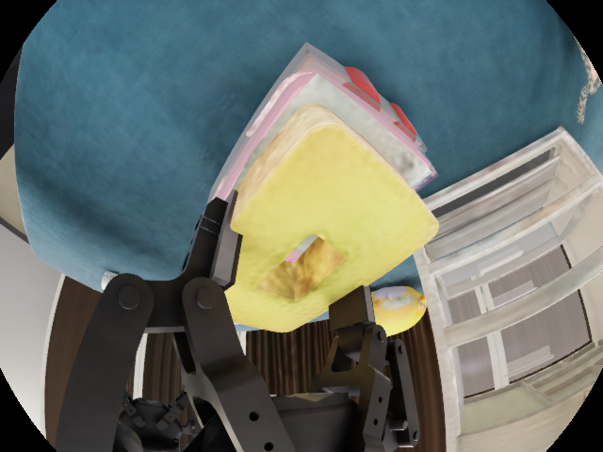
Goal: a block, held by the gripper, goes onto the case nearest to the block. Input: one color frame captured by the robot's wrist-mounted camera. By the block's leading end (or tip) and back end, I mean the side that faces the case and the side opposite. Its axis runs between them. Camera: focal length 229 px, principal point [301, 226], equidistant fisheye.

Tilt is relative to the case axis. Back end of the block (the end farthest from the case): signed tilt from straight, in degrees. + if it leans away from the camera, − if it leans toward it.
-11°
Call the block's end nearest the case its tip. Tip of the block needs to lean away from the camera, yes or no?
No
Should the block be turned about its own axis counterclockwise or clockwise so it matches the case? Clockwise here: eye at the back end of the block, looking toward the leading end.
Counterclockwise
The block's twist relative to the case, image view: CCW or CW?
CW
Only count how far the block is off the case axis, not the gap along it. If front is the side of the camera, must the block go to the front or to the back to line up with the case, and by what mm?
To the back, 3.1 mm.
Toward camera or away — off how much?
3.1 mm toward the camera.
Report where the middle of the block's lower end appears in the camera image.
[291, 235]
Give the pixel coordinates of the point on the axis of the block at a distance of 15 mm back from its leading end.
[294, 260]
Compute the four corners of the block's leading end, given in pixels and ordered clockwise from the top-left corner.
[309, 91], [419, 194], [283, 301], [185, 268]
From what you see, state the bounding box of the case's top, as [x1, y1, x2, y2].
[197, 67, 440, 274]
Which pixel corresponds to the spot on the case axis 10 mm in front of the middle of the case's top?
[301, 231]
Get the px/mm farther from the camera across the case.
1.2
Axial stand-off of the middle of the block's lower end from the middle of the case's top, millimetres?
14.1 mm
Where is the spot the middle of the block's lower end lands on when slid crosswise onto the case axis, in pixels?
[301, 238]
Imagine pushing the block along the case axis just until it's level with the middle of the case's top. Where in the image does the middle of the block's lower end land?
[291, 212]
